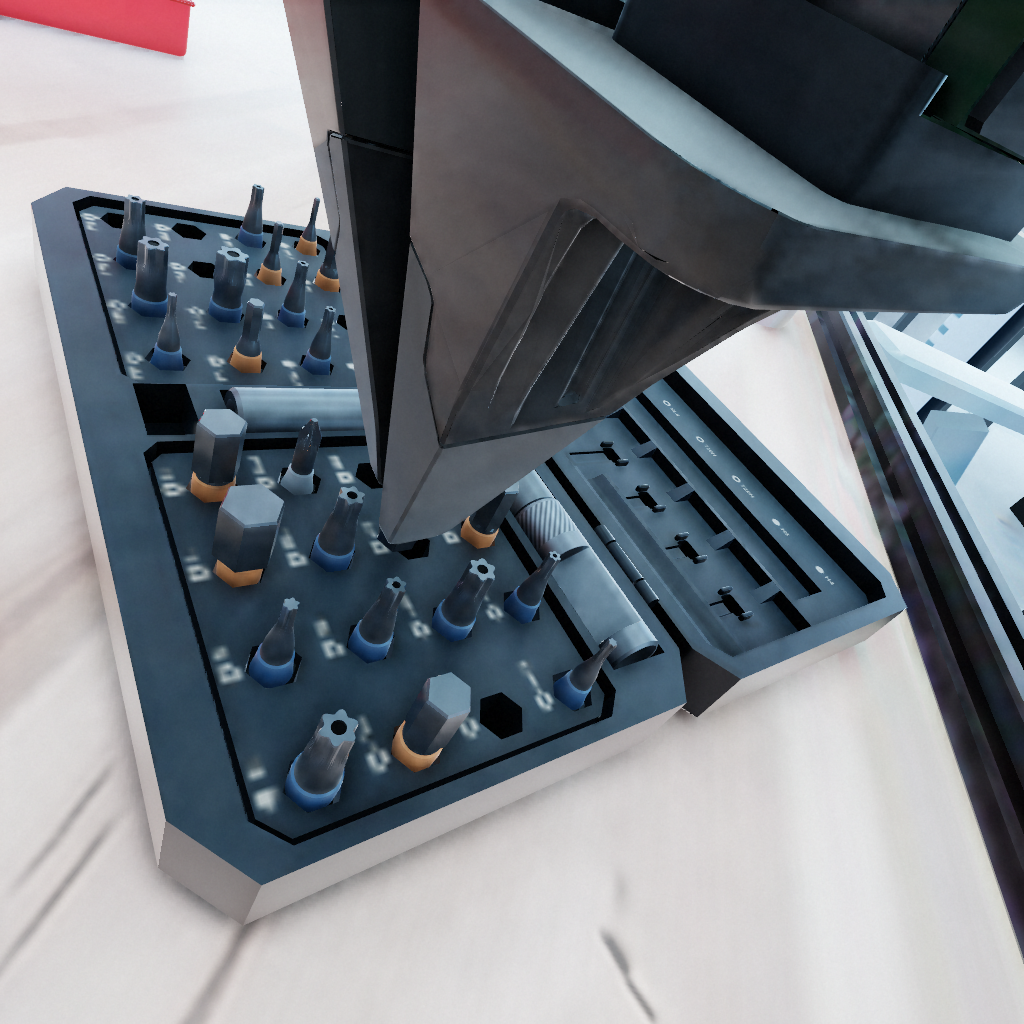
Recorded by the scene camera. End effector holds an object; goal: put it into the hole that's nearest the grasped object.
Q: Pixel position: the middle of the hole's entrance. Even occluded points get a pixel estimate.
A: (410, 543)
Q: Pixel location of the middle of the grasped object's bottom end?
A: (394, 537)
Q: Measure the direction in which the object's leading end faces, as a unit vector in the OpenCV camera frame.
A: [-0.43, 0.60, 0.67]
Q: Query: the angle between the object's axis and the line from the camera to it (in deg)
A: 40.6 degrees
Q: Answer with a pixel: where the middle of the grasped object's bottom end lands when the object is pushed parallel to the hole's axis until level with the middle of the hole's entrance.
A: (390, 548)
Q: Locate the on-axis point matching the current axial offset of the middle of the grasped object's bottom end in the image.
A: (415, 533)
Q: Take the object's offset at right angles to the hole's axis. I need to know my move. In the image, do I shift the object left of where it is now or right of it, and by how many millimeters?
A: Right of it, 3 mm
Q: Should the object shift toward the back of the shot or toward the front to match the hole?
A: Toward the back
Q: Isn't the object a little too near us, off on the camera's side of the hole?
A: Yes
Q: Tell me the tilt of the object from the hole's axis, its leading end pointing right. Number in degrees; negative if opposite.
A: -3.5
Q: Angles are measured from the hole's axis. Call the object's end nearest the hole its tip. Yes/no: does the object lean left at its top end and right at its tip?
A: no
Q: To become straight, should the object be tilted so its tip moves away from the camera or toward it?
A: It should be tilted so its tip moves toward the camera.
